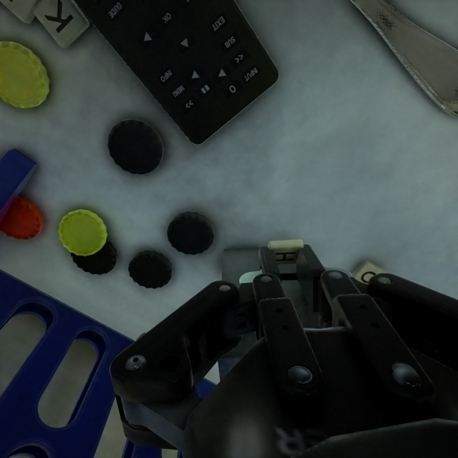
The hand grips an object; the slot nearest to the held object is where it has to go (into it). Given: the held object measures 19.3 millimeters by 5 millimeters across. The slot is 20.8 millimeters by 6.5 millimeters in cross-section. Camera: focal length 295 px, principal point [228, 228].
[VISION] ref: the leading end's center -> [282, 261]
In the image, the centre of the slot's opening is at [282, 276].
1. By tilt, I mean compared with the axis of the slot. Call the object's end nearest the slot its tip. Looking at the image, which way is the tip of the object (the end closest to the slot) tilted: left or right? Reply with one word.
left
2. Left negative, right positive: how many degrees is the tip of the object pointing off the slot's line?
-5°
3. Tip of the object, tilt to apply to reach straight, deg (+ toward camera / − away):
24°
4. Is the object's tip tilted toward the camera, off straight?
No.
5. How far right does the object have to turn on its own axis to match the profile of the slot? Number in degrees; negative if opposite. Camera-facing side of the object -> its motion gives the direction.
-2
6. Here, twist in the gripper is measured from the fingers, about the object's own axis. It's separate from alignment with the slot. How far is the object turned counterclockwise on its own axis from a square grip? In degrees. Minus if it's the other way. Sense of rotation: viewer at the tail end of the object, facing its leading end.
1
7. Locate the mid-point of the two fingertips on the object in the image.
[283, 261]
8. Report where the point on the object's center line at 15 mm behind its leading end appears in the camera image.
[285, 247]
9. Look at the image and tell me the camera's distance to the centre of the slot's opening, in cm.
19.0 cm
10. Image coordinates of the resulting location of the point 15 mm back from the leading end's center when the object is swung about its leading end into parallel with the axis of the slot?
[283, 240]
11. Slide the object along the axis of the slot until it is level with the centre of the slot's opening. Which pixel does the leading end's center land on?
[282, 277]
